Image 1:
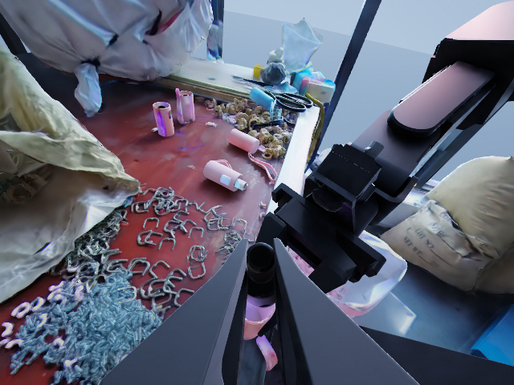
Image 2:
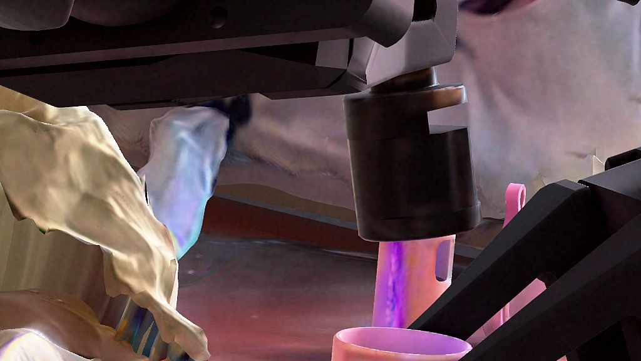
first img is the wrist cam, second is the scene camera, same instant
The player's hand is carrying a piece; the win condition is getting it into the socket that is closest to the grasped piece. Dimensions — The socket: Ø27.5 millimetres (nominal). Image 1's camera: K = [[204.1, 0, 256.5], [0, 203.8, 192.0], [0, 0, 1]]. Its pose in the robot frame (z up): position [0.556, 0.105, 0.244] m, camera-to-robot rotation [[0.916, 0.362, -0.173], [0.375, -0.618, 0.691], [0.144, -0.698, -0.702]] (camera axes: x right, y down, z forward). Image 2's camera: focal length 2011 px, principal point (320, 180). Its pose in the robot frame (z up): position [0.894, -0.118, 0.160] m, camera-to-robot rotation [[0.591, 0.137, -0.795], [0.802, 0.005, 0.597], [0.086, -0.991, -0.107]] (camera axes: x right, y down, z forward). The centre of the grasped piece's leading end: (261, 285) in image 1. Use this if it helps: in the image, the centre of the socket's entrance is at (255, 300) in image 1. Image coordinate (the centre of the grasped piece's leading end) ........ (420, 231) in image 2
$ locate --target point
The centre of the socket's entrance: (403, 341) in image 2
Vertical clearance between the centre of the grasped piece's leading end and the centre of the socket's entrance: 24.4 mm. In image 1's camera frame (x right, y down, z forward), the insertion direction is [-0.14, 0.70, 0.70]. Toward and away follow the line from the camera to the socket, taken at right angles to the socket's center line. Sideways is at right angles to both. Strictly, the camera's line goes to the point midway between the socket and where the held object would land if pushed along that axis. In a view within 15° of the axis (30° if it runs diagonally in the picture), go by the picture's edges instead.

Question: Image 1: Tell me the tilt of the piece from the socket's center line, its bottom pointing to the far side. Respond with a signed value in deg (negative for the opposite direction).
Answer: 10
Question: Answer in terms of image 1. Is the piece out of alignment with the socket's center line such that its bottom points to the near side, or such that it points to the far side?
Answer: far side
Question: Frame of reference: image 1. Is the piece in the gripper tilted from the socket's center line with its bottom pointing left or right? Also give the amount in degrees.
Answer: right, 6°
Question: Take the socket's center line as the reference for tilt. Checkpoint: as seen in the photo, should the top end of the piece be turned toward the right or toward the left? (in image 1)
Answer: right
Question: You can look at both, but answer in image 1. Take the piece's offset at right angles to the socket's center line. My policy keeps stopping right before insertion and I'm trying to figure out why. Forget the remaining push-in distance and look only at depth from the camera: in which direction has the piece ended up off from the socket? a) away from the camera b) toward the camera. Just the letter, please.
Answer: a
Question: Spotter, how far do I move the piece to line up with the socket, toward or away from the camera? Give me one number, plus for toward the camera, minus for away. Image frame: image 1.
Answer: +2 mm
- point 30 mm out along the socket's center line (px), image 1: (262, 285)
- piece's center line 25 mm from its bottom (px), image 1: (261, 274)
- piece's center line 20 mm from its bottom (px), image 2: (410, 140)
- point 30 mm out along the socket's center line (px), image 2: (416, 205)
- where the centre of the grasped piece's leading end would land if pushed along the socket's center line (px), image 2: (410, 340)
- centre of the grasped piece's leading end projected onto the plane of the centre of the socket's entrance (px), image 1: (256, 297)
